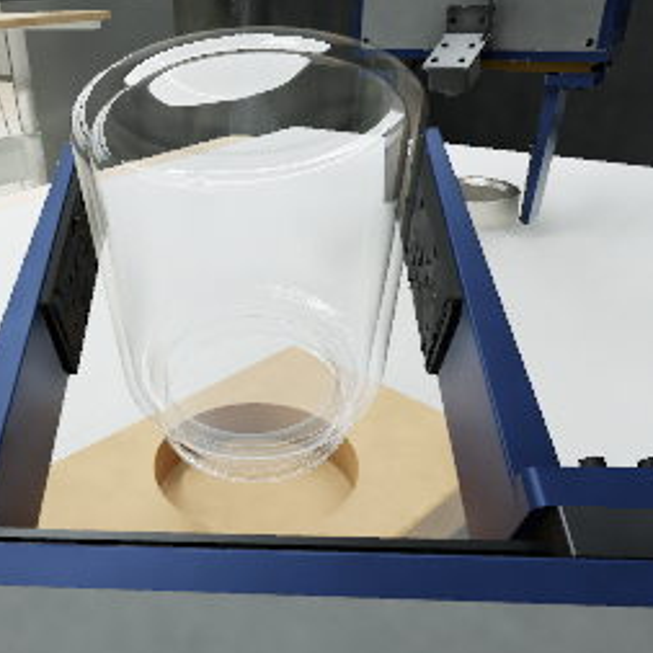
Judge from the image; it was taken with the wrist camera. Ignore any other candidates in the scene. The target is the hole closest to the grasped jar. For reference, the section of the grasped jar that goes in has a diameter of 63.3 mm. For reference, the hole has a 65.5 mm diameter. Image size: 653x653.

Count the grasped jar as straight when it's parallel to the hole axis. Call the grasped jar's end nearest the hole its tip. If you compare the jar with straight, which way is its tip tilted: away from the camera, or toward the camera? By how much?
Away from the camera, 17 degrees

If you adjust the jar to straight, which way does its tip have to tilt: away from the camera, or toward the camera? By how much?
Toward the camera, 17 degrees

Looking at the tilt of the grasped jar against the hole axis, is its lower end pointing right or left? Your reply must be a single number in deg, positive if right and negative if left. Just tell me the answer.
0

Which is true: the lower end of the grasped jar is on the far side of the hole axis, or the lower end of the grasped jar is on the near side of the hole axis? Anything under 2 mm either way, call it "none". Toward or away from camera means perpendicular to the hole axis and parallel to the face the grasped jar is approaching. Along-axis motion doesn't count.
Far side
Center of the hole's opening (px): (254, 459)
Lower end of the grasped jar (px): (252, 401)
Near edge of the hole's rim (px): (256, 533)
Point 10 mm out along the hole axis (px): (254, 434)
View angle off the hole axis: 52°
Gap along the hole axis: 20.3 mm
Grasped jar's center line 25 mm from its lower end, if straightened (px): (251, 331)
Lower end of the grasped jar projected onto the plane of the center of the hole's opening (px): (253, 453)
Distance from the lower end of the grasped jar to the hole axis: 3.0 mm
